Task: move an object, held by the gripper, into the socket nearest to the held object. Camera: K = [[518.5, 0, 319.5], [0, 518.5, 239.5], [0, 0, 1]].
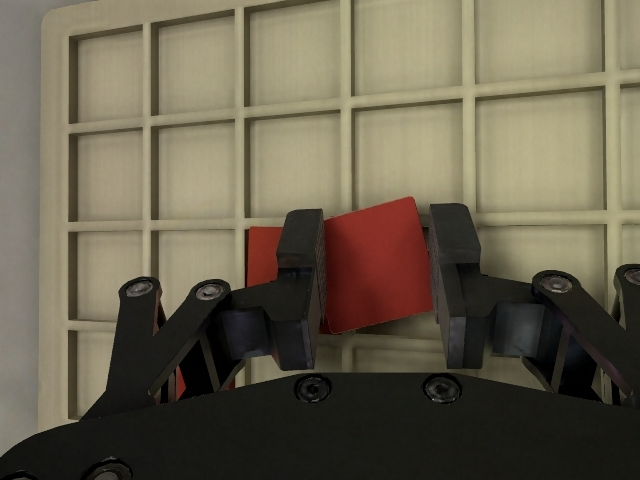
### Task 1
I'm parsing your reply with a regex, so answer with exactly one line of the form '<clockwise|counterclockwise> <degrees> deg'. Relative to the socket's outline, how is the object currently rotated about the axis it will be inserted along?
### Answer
counterclockwise 14 deg

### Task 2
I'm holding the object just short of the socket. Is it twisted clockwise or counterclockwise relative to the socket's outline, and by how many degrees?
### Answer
Counterclockwise, 14 degrees.

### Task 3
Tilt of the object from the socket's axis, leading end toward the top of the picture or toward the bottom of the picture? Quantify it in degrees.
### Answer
7° up

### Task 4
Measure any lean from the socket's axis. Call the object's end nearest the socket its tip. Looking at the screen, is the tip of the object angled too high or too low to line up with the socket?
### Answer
Too high

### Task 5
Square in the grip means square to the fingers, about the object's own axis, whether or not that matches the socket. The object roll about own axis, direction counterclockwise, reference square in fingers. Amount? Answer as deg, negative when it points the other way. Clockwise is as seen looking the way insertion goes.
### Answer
13

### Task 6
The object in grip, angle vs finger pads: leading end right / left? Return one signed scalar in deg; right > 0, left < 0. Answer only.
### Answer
0

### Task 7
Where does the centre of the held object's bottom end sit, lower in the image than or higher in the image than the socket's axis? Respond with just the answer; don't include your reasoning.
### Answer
higher

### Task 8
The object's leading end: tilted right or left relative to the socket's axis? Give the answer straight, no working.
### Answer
left

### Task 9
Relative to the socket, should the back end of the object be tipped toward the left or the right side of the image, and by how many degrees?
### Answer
Toward the left side, 12 degrees

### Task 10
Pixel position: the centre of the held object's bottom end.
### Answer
(371, 264)

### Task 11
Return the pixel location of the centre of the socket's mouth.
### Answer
(406, 282)

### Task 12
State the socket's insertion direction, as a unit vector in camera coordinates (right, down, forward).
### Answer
[0.32, 0.01, 0.95]

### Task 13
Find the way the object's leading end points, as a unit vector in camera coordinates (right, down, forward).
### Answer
[0.11, -0.12, 0.99]

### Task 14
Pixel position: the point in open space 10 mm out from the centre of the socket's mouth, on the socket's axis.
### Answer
(398, 285)

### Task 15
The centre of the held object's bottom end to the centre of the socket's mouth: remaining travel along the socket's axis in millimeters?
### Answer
Unclear when looking along the axis: probably 0 to 10 mm. A side view would settle it.

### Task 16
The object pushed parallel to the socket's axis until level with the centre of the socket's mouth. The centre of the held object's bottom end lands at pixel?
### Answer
(377, 263)
